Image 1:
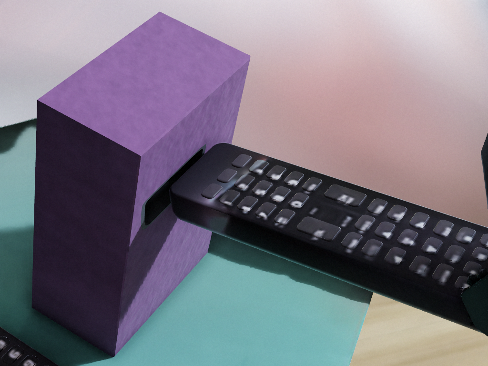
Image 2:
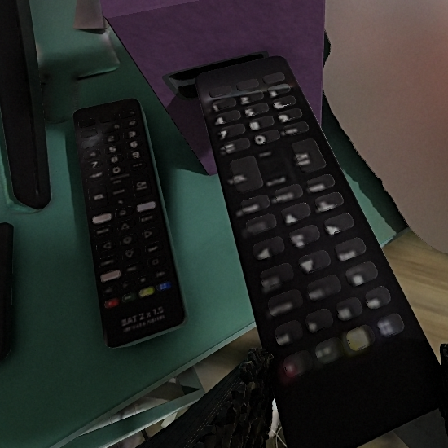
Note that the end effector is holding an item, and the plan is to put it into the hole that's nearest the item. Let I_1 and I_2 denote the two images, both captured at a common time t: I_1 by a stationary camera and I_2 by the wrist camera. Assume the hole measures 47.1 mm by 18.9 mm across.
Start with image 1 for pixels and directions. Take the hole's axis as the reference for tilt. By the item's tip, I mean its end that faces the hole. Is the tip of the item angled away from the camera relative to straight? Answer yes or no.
yes

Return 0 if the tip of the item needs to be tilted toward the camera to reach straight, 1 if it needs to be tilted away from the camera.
0

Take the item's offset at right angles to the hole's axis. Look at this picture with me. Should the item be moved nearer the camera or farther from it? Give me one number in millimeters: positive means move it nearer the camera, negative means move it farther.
+6.8 mm

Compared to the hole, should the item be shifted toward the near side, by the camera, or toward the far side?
Toward the near side, 6.8 mm.

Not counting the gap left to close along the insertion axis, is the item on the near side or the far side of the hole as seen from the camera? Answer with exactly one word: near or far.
far

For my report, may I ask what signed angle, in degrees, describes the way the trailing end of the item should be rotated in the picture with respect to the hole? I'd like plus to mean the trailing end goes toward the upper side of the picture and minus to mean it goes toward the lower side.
-8°

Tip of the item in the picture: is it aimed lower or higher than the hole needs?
lower

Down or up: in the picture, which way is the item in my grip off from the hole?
up

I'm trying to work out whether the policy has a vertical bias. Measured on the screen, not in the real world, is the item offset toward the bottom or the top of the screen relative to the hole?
Top
